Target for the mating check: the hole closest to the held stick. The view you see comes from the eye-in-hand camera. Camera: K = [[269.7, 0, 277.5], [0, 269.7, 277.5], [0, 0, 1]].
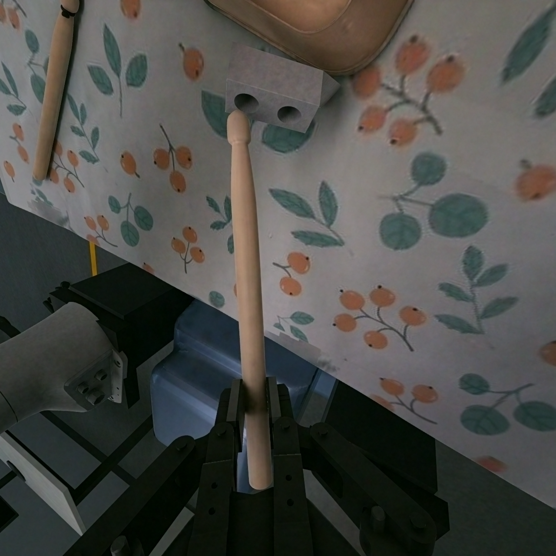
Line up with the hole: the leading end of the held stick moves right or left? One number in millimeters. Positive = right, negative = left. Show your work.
Leading end at (237, 110), hole at (246, 103)
Gap along the axis ≈ 5.6 mm
Pushed straight in, it lands at (238, 102)
Its miss has a component of 8.3 px left
Scale that way ≈ 1.75 px/mm
Offset = 8.3 / 1.75 = 4.7 mm
=> +4.7
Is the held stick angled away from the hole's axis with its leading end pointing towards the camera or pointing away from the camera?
Towards
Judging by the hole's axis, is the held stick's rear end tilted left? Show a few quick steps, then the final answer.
Leading end at (237, 110)
50 mm back along its center line: (242, 197)
If it were straight, that would be at (225, 191)
The difference has a component of 18.3 px right
At about 1.74 px/mm, that's 18.3 / 1.74 = 10.5 mm
Its rear end leans asin(10.5 / 50) = 12° that way, so its leading end points left
=> No
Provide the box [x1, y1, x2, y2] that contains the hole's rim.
[234, 93, 259, 113]
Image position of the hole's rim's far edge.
(245, 112)
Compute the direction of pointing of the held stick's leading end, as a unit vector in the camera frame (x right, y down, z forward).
[-0.05, -0.99, -0.11]
